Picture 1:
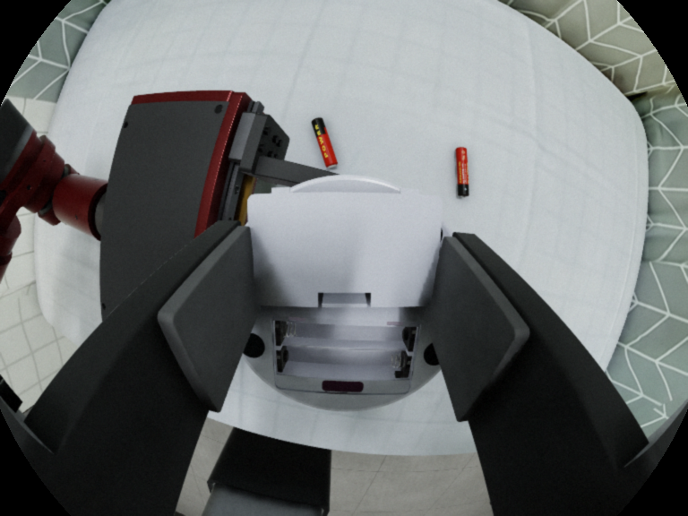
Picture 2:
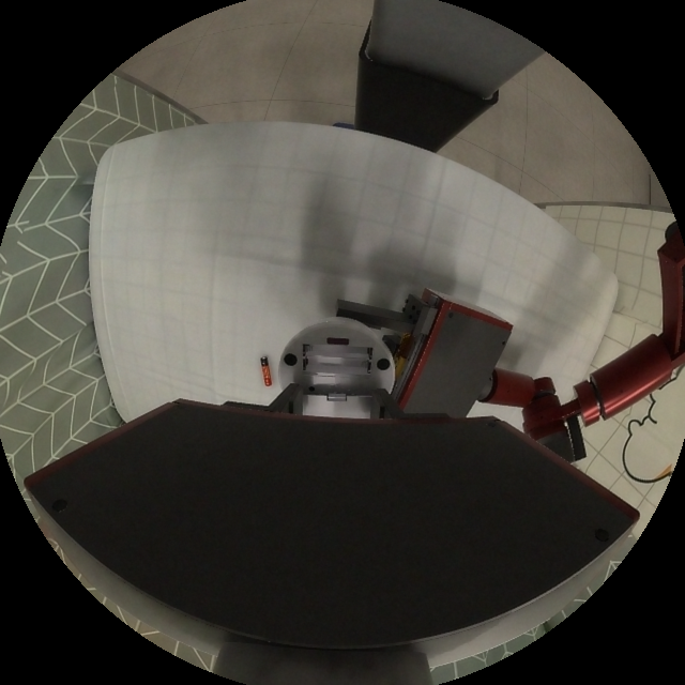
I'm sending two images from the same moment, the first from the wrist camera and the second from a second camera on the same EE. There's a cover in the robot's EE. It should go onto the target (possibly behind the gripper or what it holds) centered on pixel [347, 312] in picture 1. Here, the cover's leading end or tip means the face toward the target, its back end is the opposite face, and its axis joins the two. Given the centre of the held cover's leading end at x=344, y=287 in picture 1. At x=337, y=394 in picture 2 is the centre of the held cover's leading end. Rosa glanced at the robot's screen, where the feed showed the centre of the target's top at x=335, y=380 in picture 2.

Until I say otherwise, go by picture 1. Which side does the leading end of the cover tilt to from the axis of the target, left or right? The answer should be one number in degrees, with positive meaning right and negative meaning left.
0
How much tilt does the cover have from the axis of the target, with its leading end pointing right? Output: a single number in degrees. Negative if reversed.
0
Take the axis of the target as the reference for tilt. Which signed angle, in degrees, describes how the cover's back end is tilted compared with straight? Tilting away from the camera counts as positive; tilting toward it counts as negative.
+6°
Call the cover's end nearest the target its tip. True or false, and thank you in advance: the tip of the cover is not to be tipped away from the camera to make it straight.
False
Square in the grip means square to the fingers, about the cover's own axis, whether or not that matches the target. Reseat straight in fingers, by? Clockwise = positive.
+3°
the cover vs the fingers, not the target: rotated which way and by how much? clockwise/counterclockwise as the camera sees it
counterclockwise, 3°
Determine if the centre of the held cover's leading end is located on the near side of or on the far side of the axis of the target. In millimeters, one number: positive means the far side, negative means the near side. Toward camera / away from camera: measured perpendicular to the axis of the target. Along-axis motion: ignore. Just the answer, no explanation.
-9.4
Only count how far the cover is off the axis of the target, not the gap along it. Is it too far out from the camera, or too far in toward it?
Too far in toward the camera, 9.4 mm.
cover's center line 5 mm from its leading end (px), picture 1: x=344, y=294
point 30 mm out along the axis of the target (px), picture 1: x=350, y=360
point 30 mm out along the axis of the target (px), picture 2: x=334, y=406
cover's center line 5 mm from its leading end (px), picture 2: x=337, y=398
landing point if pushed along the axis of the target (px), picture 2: x=337, y=390
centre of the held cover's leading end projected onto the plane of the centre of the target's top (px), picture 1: x=344, y=283
